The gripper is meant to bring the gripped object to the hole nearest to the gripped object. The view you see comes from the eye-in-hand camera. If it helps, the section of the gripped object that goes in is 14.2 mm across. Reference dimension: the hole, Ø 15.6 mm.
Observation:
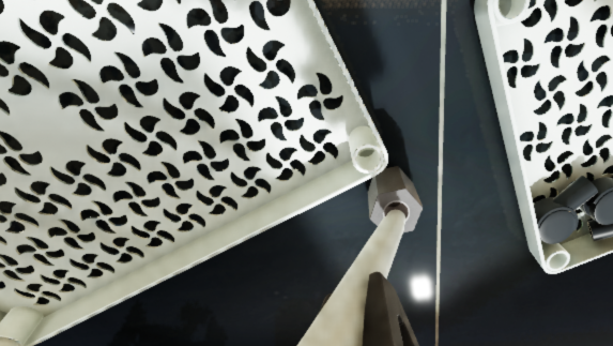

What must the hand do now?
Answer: Tilt the gripped object's back end 10° right and 14° away from the camera, pivoting on its leading end. Move the gripped object 1.0 mm right and 1.9 mm toward the camera. Then guide it straight in.
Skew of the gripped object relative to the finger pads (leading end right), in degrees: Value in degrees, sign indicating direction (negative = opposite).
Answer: 0
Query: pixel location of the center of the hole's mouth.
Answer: (396, 213)
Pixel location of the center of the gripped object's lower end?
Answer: (396, 219)
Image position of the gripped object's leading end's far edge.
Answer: (397, 228)
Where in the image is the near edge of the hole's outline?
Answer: (393, 202)
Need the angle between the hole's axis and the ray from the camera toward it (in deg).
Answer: 25
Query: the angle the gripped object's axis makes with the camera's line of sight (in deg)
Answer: 16
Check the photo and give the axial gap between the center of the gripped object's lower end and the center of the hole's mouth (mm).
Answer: 4.1
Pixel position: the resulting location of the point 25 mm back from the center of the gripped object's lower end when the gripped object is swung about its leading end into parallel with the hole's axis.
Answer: (400, 237)
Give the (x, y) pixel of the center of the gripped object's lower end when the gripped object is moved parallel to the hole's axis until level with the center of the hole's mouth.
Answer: (395, 216)
